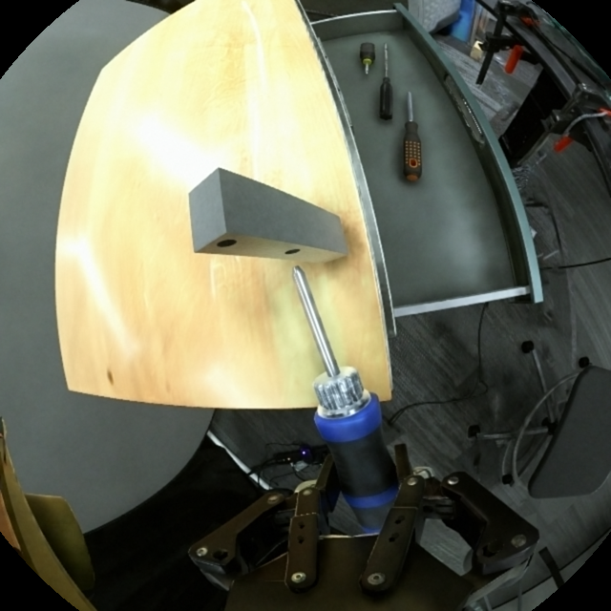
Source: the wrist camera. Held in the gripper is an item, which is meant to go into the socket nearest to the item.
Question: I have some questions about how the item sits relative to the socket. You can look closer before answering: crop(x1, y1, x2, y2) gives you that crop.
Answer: crop(250, 220, 360, 330)
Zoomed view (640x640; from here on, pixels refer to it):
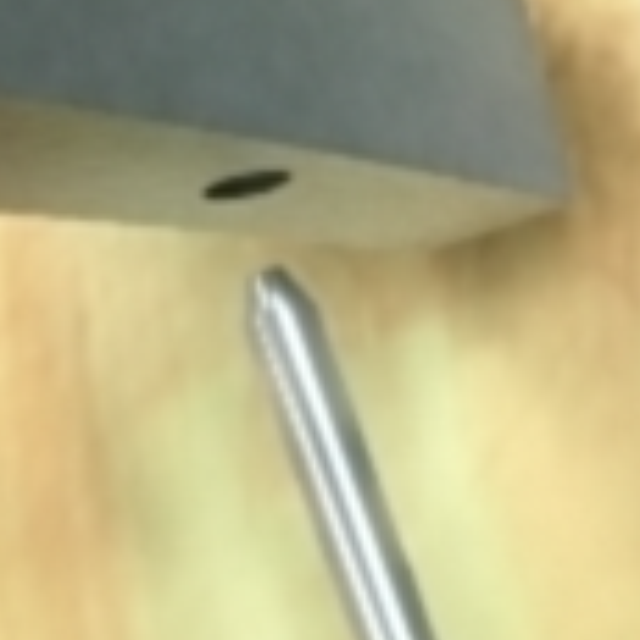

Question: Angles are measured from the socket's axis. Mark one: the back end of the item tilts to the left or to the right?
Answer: right

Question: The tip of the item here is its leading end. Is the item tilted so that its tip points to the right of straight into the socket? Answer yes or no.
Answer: no
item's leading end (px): [263, 272]
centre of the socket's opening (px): [247, 185]
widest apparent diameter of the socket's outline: 91 px
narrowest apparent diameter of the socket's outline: 22 px
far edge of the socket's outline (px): [249, 196]
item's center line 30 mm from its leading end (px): [382, 607]
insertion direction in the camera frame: [-0.21, -0.98, 0.04]
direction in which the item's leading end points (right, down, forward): [-0.33, -0.94, -0.04]
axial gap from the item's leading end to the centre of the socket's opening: 7 mm
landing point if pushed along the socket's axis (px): [246, 193]
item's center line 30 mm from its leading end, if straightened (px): [339, 622]
